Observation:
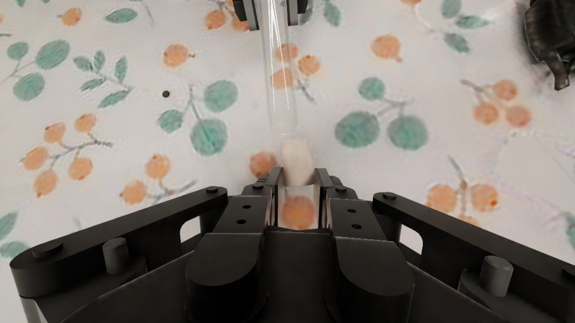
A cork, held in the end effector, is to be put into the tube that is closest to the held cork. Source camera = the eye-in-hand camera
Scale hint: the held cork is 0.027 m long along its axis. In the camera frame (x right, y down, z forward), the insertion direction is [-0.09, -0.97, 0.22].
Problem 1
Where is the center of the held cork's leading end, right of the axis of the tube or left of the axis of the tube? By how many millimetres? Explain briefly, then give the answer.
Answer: Leading end at [295, 140], tube at [283, 130]
Gap along the axis ≈ 7.3 mm
Pushed straight in, it lands at [294, 129]
Its miss has a component of 10.2 px right
Scale that way ≈ 1.63 px/mm
Offset = 10.2 / 1.63 = 6.3 mm
=> Right, 6.3 mm

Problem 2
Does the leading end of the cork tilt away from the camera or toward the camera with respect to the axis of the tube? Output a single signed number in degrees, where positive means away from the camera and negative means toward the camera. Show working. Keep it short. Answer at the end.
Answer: If it were straight, the cork would be seen about 72° from end-on
It's seen about 85° from end-on
Its rear end leans 85 - 72 = 13° away from the camera, so its leading end points toward the camera
=> -13

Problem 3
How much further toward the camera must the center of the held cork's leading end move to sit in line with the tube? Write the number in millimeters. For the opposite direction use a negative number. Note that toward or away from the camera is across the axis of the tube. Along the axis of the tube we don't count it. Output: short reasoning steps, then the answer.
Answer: Leading end at [295, 140], tube at [283, 130]
Gap along the axis ≈ 7.3 mm
Pushed straight in, it lands at [294, 129]
Its miss has a component of 0.2 px away from the camera
Scale that way ≈ 0.59 px/mm
Offset = 0.2 / 0.59 = 0.3 mm
=> 0.3
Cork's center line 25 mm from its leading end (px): [299, 181]
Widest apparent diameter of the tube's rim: 28 px
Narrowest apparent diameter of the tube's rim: 10 px
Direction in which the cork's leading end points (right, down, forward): [-0.10, -1.00, -0.01]
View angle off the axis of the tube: 69°
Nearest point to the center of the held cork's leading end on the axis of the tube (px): [284, 141]
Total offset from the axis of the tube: 6.2 mm
